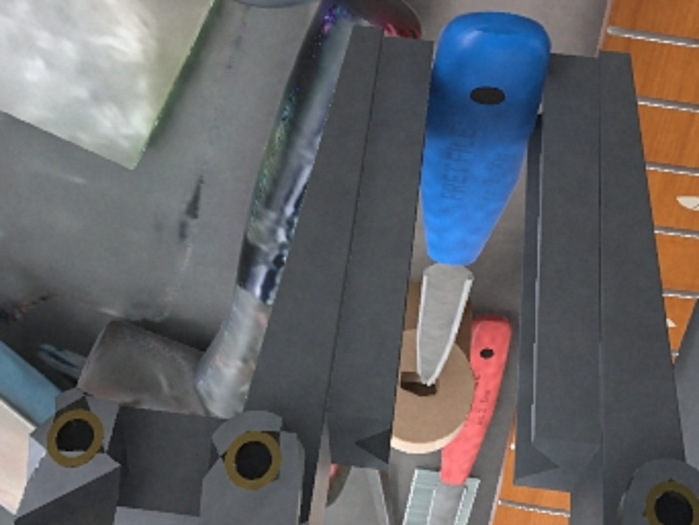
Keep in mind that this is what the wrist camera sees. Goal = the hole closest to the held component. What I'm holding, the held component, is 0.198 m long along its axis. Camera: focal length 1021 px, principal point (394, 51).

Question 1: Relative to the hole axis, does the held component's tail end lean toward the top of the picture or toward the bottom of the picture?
Up
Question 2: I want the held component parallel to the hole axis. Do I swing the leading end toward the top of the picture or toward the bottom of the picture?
Up
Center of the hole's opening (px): (419, 384)
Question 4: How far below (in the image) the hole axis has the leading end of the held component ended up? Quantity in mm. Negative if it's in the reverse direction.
0
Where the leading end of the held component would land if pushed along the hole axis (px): (426, 385)
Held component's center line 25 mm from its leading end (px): (431, 361)
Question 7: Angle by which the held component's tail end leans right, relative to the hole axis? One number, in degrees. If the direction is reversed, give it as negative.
1
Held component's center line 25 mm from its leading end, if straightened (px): (430, 365)
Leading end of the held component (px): (426, 382)
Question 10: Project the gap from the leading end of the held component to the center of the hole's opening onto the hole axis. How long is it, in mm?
Unclear when looking along the axis: roughly 0 to 34 mm. A side view would help.
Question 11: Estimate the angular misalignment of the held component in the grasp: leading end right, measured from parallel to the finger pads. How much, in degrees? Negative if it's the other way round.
-1
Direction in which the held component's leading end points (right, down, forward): [-0.02, 0.52, 0.85]
